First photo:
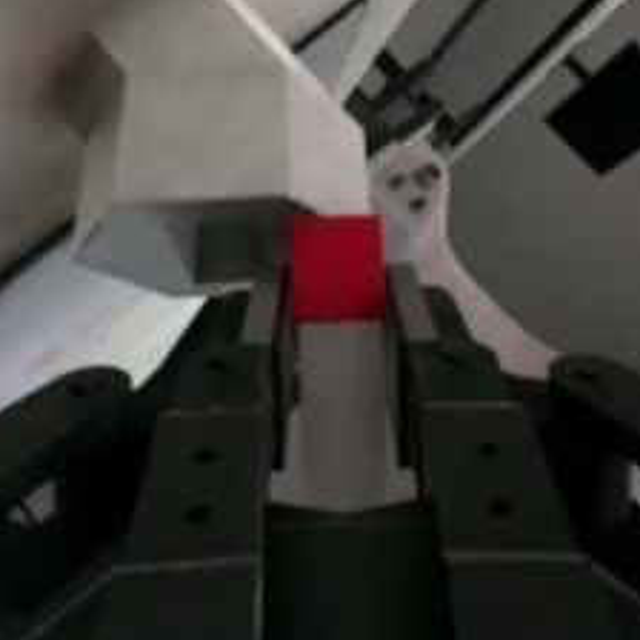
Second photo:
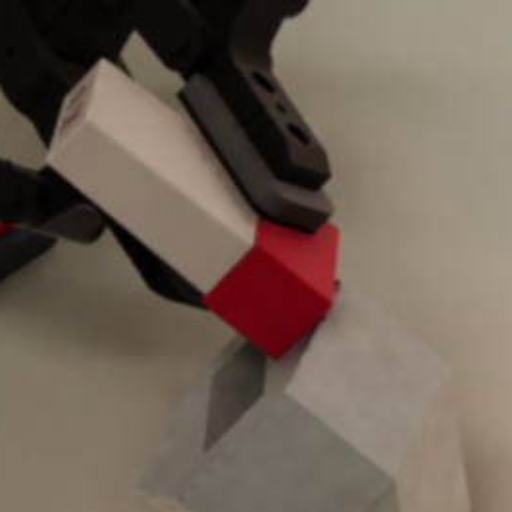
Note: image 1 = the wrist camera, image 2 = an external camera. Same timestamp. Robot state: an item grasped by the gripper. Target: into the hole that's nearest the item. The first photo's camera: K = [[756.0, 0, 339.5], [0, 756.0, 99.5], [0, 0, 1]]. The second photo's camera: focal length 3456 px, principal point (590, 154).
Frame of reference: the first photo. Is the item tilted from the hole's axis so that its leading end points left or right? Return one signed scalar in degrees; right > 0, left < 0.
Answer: +1
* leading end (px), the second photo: (309, 295)
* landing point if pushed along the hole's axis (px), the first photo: (332, 242)
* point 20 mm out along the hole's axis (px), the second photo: (165, 327)

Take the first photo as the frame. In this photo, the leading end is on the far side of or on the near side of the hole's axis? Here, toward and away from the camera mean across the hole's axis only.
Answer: near side
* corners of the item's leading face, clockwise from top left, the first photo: (289, 215), (380, 213), (368, 275), (293, 278)
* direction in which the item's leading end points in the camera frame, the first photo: [-0.04, -0.85, 0.53]
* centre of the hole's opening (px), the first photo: (222, 254)
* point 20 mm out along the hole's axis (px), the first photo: (220, 347)
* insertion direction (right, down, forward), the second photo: [0.73, 0.62, 0.29]
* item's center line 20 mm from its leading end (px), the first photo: (336, 342)
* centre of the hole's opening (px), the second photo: (237, 385)

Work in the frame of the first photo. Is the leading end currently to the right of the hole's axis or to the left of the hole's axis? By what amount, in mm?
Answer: right, 24.1 mm

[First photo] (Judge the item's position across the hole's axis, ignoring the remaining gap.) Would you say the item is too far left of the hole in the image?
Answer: No

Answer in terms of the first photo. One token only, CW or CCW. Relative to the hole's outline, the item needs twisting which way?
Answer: CCW

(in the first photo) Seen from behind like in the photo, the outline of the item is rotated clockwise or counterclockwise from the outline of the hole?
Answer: clockwise
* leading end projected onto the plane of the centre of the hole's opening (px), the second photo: (314, 299)
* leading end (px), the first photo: (333, 248)
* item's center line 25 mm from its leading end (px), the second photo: (218, 223)
